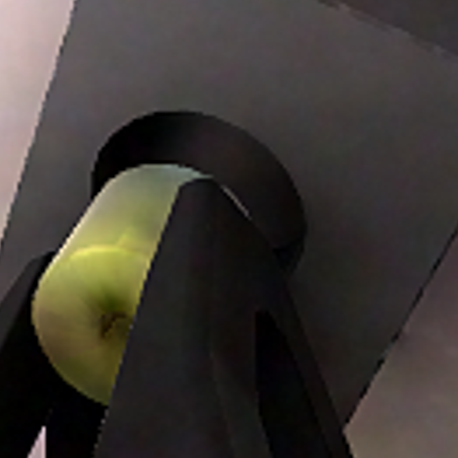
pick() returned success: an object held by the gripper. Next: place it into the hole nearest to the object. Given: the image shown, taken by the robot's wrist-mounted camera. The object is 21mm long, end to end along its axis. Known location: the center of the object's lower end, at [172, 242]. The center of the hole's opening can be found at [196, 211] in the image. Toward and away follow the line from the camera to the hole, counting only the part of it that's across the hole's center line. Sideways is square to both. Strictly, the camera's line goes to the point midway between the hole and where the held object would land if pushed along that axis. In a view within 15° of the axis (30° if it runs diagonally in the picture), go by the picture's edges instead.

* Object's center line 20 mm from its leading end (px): [122, 327]
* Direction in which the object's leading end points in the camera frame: [0.31, -0.44, 0.84]
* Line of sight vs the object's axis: 30°
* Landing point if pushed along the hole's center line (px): [187, 219]
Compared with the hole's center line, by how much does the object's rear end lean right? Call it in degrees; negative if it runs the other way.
1
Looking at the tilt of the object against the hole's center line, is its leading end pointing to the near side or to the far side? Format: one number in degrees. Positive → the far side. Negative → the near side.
6
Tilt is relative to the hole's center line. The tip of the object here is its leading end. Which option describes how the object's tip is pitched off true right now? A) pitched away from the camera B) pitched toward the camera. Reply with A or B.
A
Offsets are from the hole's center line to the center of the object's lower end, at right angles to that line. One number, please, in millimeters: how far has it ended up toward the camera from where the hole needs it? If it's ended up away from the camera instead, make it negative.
-1.6 mm
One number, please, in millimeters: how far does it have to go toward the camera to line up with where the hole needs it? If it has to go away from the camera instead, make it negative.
+1.6 mm
